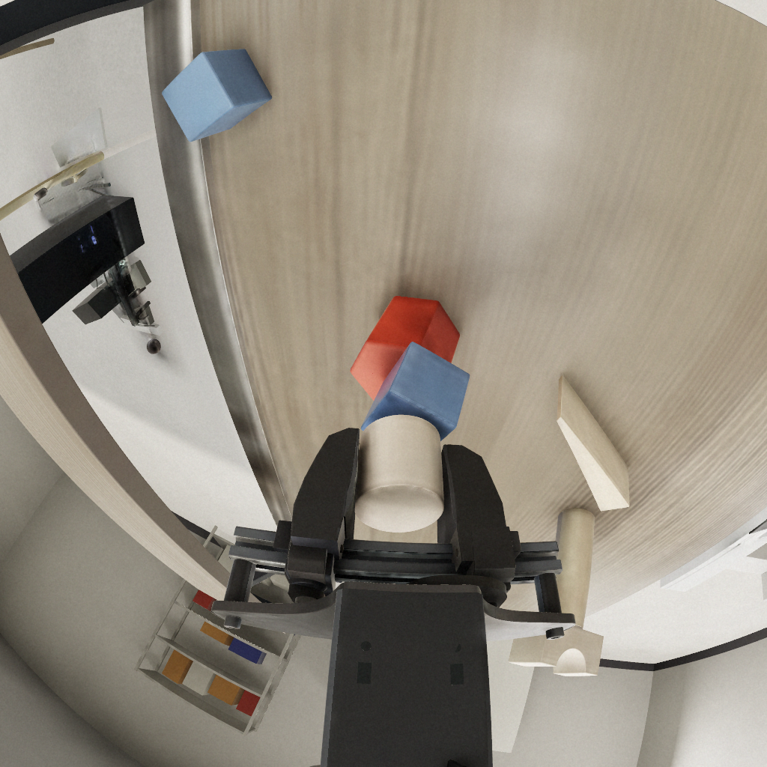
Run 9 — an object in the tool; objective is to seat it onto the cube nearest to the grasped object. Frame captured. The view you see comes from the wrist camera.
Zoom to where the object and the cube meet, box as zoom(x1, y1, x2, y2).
zoom(310, 340, 520, 550)
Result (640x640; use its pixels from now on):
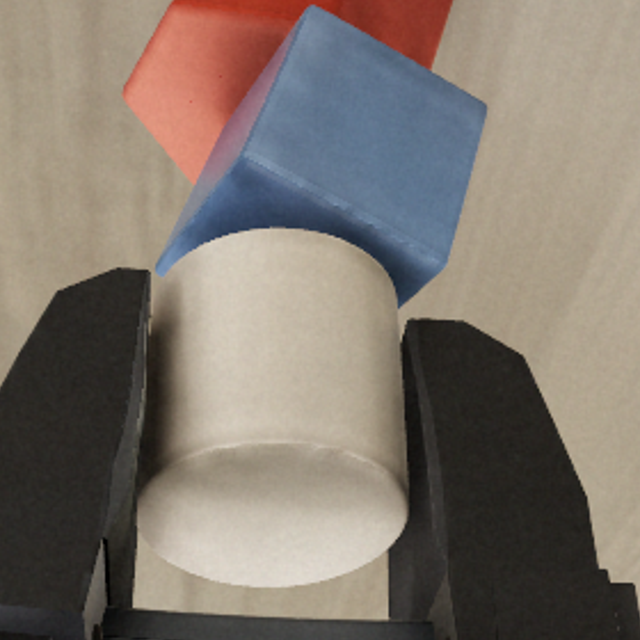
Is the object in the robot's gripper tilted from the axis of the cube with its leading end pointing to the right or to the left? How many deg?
Left, 16°
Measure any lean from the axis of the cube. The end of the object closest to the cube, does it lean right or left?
It leans left.
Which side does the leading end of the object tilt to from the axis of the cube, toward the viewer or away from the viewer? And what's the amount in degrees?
Away, 8°
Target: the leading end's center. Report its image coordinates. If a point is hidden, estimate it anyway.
(275, 313)
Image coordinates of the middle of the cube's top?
(289, 272)
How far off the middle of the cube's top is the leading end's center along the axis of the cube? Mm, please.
6.6 mm
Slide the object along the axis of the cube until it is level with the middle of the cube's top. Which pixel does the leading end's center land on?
(291, 272)
